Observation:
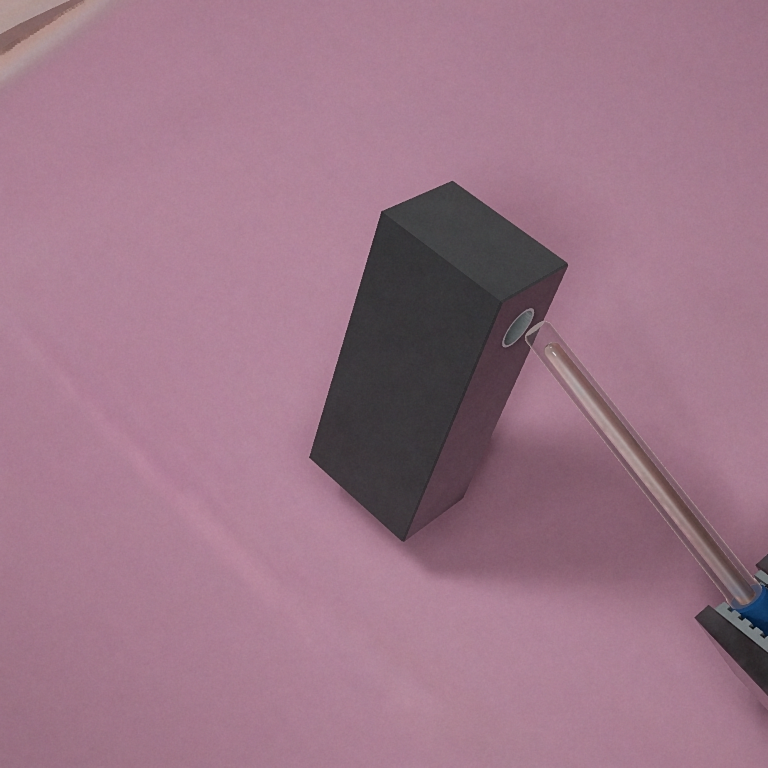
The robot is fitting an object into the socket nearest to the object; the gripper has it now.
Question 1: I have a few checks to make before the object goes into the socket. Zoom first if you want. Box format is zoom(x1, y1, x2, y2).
zoom(430, 240, 620, 430)
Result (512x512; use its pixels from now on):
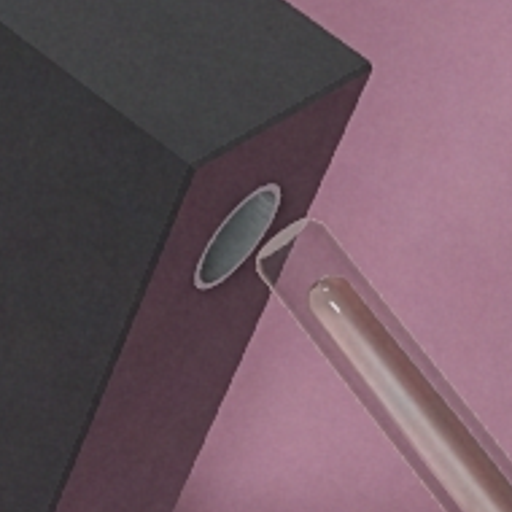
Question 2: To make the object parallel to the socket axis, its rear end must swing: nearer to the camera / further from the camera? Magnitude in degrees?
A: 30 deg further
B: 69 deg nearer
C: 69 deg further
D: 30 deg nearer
D
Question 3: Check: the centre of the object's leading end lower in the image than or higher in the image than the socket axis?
Higher
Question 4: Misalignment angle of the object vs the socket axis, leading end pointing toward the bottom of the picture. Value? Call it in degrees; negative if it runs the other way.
-14
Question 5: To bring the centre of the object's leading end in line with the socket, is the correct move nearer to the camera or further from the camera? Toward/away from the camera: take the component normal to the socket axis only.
Further
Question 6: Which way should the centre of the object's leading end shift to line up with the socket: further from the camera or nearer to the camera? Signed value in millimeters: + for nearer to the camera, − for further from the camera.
-6.4
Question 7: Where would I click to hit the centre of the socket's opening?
(237, 237)
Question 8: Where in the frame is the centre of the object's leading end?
(282, 237)
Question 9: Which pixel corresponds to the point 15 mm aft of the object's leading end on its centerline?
(390, 374)
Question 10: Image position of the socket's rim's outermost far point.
(252, 247)
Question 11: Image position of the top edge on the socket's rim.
(272, 191)
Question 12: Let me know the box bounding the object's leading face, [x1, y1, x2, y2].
[250, 212, 315, 263]
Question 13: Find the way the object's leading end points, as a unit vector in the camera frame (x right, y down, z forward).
[-0.63, -0.76, -0.16]
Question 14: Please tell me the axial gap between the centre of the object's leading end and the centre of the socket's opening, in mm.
5.3 mm
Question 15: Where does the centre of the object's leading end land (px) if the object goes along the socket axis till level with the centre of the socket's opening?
(234, 201)
